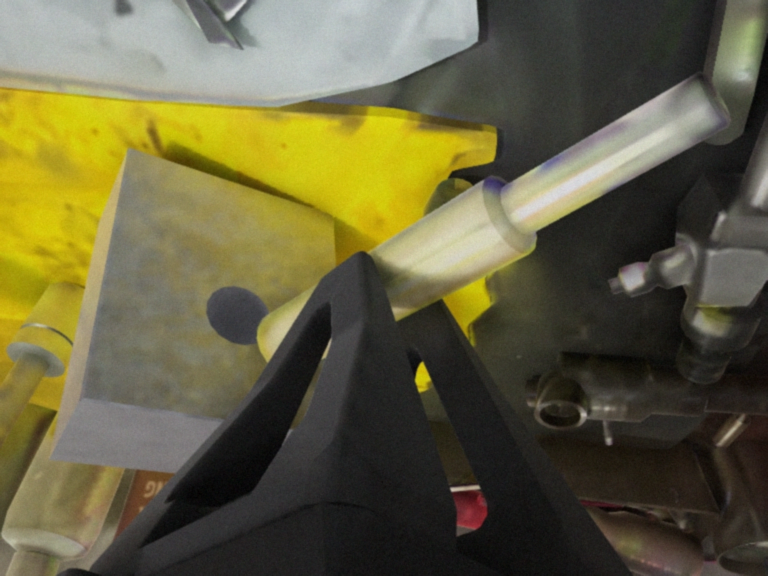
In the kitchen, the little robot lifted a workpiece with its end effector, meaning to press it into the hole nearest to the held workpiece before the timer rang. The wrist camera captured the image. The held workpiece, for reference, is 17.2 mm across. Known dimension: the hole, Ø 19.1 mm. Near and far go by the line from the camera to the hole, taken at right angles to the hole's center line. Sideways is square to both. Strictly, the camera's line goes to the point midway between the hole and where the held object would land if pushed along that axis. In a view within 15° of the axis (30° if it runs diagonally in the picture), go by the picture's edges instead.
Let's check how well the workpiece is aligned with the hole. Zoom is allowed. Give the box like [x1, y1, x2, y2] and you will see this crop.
[180, 150, 490, 460]
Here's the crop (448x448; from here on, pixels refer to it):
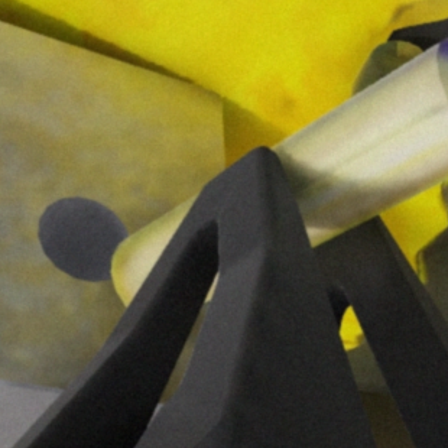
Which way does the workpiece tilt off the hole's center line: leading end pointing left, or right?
Left
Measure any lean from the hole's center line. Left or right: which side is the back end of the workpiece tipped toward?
Right
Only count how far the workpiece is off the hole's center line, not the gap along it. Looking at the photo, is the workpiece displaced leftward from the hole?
No
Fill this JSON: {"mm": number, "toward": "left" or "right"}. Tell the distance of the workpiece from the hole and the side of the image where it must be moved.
{"mm": 14.1, "toward": "left"}
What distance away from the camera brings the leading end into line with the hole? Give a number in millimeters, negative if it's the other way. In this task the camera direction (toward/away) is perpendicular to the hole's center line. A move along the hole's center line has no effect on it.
5.6
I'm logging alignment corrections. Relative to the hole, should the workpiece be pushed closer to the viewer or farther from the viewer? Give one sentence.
It should be pushed farther from the viewer.
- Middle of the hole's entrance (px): (85, 238)
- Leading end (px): (148, 278)
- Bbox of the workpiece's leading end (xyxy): [109, 236, 184, 323]
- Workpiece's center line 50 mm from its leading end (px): (338, 171)
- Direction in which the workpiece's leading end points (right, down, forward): [-0.68, 0.38, 0.62]
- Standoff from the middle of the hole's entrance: 9.1 mm
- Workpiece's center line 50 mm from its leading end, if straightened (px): (286, 123)
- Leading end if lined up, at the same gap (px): (103, 214)
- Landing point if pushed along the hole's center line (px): (128, 301)
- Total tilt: 12.7°
